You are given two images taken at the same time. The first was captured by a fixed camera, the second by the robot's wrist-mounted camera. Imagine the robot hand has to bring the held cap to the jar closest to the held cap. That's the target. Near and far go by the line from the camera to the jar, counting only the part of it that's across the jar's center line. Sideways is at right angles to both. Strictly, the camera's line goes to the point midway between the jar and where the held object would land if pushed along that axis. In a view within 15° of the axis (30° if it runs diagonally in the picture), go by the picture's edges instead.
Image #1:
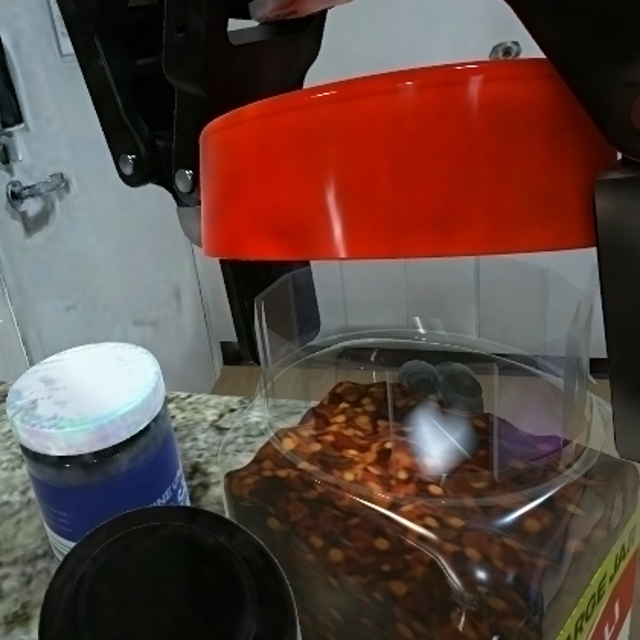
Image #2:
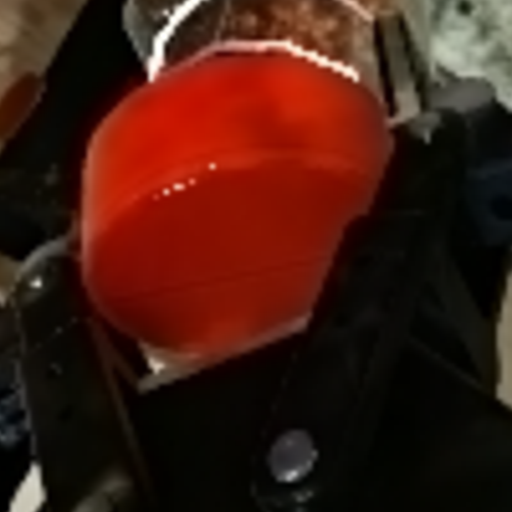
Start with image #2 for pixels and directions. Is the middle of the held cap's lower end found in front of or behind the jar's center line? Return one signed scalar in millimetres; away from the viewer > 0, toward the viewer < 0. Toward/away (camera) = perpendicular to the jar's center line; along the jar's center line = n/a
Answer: -4.4
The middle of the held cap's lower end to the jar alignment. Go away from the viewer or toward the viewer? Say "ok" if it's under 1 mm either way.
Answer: Away
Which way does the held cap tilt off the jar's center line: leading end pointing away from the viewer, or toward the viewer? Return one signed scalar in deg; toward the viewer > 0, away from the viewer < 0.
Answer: 10
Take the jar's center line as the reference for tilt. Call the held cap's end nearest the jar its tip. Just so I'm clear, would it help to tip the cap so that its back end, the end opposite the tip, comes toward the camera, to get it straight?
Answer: Yes
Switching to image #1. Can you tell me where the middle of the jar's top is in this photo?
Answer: [398, 298]
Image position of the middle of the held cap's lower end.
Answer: [376, 247]
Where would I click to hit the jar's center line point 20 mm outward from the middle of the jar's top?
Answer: [391, 188]
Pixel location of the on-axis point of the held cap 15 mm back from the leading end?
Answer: [374, 156]
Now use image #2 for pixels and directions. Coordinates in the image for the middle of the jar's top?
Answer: [264, 149]
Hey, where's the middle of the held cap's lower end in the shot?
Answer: [243, 166]
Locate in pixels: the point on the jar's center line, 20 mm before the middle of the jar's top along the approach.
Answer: [250, 220]
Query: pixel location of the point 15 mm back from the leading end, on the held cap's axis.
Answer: [251, 235]
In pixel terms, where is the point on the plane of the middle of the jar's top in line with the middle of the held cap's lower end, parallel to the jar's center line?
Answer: [251, 128]
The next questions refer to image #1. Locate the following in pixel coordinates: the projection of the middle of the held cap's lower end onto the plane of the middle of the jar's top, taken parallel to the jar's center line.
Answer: [380, 309]
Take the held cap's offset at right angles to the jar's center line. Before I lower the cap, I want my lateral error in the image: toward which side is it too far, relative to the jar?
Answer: The left.
